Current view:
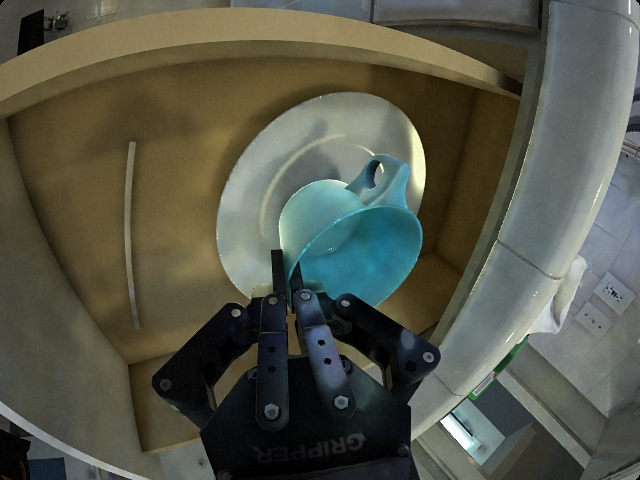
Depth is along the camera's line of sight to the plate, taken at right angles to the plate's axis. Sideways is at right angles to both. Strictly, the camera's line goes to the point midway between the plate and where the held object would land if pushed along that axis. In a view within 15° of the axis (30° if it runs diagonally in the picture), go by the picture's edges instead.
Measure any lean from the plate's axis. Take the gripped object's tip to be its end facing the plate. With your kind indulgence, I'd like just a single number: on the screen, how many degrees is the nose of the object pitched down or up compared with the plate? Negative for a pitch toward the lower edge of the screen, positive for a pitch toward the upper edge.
+6°

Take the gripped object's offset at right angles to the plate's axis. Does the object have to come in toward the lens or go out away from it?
out

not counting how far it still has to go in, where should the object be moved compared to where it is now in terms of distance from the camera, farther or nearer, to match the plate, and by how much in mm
farther, 27.5 mm

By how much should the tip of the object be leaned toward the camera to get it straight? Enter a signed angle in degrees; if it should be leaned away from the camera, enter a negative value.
2°

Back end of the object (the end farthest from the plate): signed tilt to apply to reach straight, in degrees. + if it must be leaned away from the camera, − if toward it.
2°
